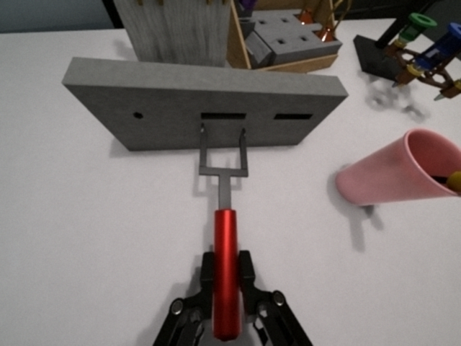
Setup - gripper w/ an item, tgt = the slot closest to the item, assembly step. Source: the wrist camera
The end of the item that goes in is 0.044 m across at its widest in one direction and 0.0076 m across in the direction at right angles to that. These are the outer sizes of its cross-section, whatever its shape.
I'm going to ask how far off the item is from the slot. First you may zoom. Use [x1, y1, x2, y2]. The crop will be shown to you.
[100, 50, 370, 320]
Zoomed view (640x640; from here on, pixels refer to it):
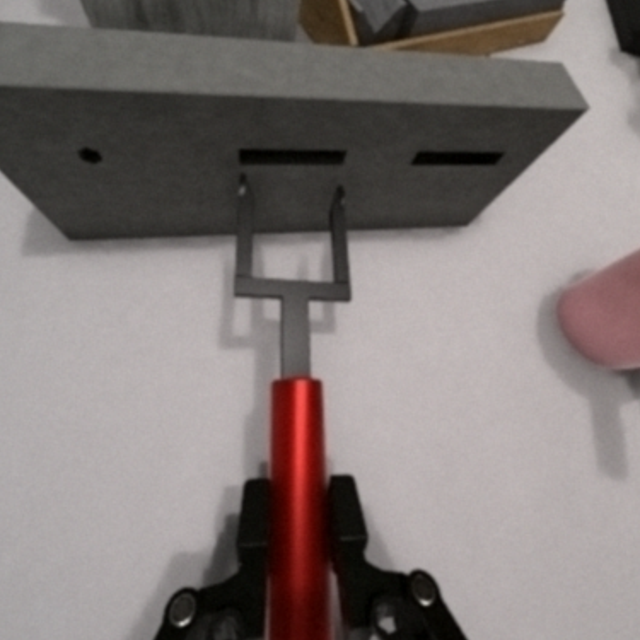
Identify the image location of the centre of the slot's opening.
(293,157)
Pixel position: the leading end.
(292,181)
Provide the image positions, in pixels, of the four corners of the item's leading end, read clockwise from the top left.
(240,170), (343,184), (340,190), (239,177)
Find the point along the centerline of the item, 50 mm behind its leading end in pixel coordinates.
(294,291)
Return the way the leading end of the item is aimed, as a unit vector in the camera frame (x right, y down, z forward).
[-0.03, -0.94, 0.35]
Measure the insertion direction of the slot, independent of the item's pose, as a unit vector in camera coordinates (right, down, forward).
[-0.13, -0.92, 0.36]
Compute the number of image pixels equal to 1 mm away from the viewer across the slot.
1.8
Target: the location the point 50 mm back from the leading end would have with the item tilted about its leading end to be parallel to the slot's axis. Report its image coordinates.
(308,289)
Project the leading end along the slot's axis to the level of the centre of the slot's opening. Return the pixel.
(290,168)
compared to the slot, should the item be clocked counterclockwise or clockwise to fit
counterclockwise
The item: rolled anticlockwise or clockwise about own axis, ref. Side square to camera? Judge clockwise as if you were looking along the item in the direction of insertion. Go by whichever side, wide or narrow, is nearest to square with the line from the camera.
Clockwise
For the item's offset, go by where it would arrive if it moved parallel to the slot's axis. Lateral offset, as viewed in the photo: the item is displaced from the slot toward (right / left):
Left
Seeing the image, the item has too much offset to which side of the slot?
The left
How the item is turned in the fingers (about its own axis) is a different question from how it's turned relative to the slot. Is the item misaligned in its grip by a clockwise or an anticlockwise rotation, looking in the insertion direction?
Clockwise
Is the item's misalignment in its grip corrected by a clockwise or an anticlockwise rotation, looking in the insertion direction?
Anticlockwise
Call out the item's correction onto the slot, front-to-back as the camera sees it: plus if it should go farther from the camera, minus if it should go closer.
-5.7 mm
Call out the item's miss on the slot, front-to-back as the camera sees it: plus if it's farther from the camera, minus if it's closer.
+5.7 mm
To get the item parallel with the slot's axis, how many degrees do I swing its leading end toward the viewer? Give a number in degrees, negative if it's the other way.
-0.9
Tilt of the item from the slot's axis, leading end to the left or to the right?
Right
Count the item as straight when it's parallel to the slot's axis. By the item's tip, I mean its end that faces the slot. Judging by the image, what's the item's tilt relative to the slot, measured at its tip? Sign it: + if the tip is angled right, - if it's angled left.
6.0°
